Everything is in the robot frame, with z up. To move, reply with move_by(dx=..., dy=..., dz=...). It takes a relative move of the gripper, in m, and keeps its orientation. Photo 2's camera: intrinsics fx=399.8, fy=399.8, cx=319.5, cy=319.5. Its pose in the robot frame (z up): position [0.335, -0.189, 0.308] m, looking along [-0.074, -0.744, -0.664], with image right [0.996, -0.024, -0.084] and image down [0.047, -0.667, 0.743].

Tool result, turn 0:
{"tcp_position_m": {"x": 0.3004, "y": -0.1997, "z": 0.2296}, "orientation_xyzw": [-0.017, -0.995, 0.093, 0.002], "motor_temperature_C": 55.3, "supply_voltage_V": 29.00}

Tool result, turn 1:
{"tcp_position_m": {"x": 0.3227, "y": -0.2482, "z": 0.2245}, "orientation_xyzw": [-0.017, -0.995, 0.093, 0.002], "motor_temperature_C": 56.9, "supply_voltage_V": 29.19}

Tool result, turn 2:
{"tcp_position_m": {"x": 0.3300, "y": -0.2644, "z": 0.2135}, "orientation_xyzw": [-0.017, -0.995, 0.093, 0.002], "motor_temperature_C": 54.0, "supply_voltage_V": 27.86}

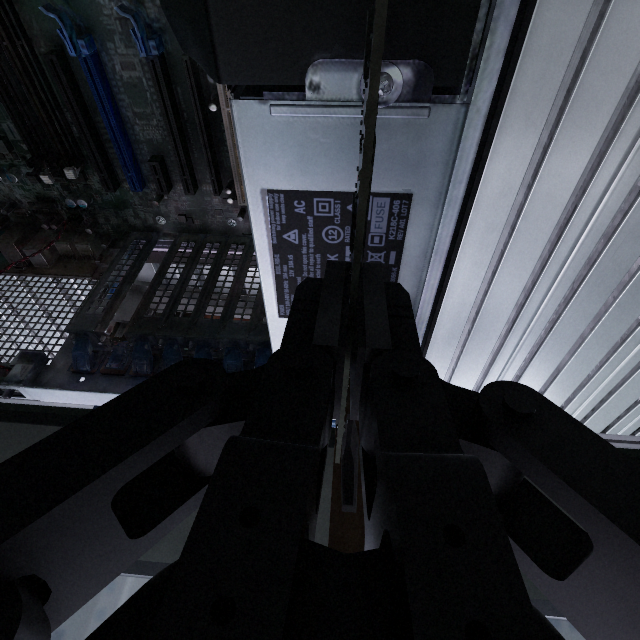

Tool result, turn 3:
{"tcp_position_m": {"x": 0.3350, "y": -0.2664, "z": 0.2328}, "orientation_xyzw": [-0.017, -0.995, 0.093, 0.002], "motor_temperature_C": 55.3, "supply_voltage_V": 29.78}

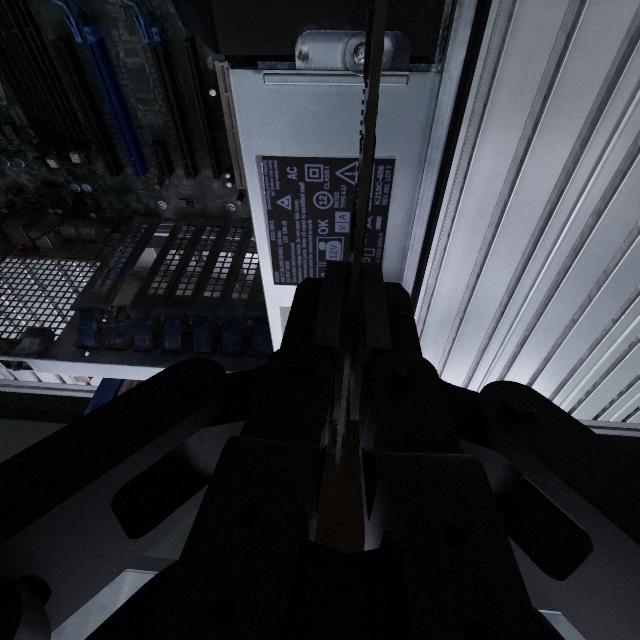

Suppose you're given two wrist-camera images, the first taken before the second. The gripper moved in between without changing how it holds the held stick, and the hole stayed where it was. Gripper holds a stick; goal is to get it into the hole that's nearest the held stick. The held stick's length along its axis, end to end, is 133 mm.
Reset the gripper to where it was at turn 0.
move_by(dx=-0.0346, dy=0.0667, dz=-0.0032)
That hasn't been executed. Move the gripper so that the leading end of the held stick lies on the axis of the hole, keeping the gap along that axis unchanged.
move_by(dx=-0.0003, dy=0.0000, dz=-0.0093)
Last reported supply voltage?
29.78 V
